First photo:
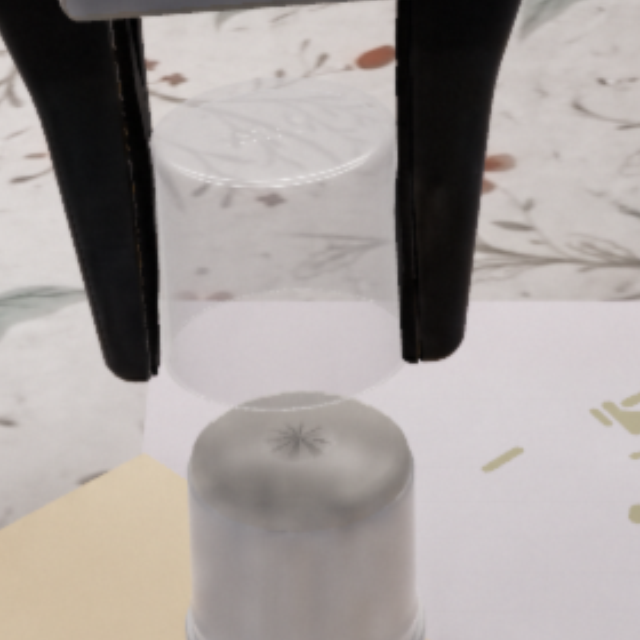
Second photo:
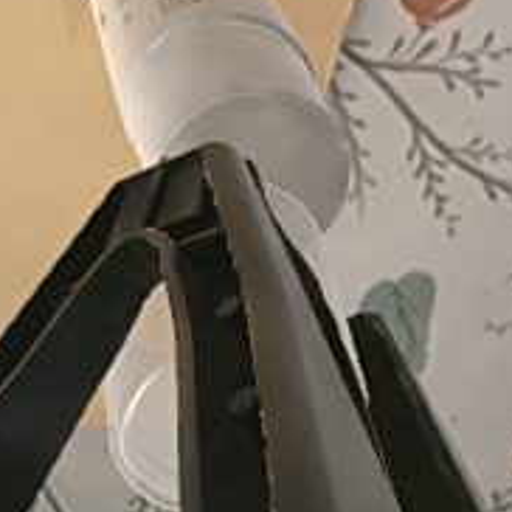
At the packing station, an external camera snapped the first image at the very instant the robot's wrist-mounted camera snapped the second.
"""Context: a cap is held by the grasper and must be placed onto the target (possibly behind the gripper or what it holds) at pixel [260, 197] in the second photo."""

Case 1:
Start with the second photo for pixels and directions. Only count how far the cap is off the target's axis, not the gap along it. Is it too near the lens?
No

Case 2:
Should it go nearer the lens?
Yes

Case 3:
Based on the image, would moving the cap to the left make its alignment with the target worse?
Yes

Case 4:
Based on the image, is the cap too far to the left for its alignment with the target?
Yes

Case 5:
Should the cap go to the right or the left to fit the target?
It should go to the right.

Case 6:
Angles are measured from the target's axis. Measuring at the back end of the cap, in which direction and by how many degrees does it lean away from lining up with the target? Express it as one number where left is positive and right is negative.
+4°

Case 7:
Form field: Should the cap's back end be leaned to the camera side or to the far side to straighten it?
The back end should be leaned 3° to the camera side.

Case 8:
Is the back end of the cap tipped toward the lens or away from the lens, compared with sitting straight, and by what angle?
Away from the lens, 3°
